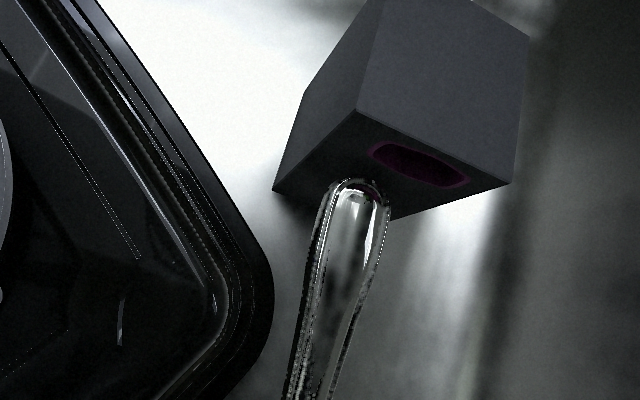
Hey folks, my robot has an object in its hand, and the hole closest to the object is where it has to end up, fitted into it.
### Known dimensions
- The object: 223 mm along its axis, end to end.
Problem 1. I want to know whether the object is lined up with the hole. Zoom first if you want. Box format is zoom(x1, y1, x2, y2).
zoom(200, 50, 550, 400)
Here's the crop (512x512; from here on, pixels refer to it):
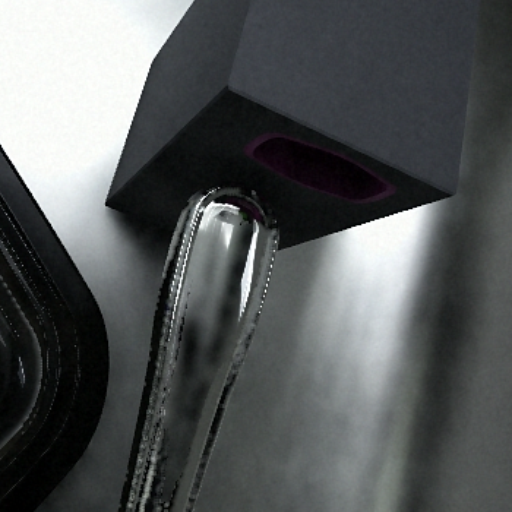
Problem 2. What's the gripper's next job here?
Swing the object's rear end 4 degrees closer to the camera, pivoting on its leading end. Move the object 14 mm right and 10 mm closer to the camera. Then guide it straight in.
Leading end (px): [240, 186]
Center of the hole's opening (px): [319, 170]
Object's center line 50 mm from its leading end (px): [172, 446]
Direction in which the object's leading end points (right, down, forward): [0.27, -0.93, 0.25]
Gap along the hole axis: 2 mm
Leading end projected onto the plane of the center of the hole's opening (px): [243, 176]
